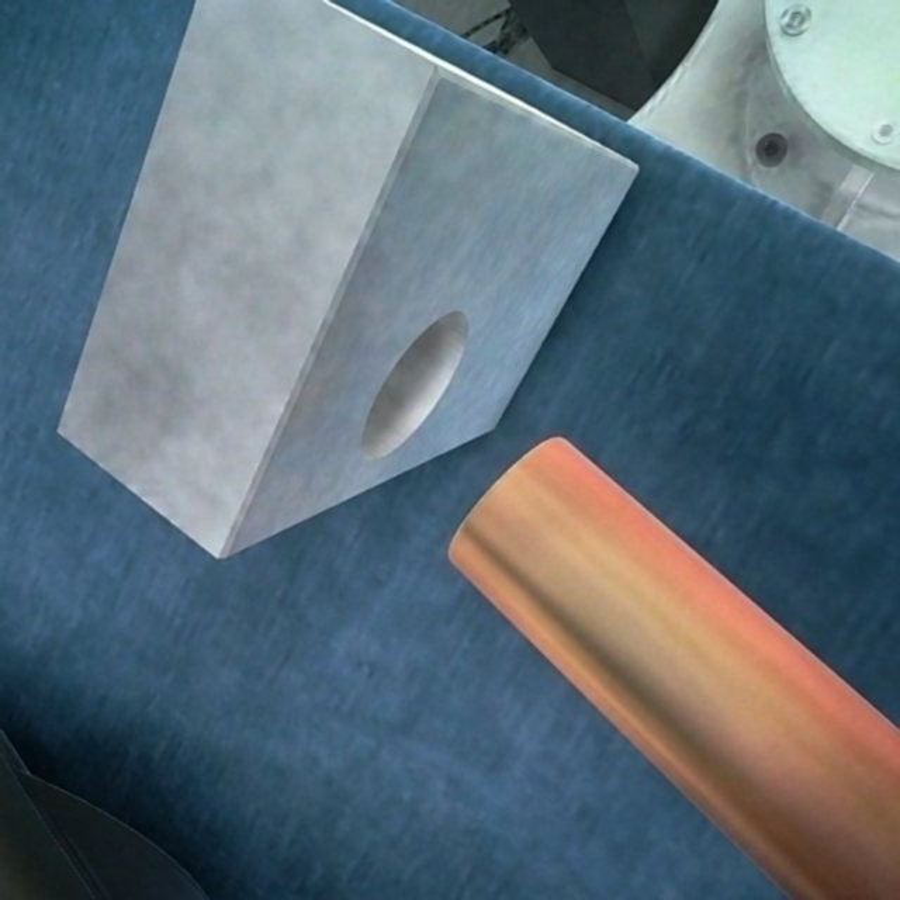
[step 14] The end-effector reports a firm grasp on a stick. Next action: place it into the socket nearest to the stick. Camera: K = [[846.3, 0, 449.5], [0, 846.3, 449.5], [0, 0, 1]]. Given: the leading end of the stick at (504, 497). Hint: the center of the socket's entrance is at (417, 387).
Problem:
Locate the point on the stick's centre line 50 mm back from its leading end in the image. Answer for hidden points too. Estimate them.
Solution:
(781, 755)

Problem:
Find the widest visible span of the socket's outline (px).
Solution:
175 px

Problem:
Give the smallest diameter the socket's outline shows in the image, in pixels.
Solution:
55 px

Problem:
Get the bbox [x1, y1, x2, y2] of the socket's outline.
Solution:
[361, 311, 468, 459]

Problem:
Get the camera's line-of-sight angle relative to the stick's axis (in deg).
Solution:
79°

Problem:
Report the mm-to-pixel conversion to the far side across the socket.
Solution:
2.2

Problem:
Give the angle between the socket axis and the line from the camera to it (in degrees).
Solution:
72°

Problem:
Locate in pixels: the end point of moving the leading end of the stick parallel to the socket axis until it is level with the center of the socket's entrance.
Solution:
(400, 425)

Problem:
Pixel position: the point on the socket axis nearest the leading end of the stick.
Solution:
(525, 459)

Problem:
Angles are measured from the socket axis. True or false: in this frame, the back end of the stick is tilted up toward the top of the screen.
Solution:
False

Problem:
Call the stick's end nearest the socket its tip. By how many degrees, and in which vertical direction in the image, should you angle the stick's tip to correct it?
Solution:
8° down

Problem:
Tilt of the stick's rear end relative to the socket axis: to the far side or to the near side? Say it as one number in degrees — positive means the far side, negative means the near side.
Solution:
-2

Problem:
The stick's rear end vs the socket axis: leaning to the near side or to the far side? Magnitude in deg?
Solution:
near side, 2°

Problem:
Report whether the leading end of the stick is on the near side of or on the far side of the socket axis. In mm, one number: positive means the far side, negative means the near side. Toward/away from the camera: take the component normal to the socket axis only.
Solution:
+3.9

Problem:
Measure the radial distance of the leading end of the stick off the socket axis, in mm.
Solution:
7.3 mm
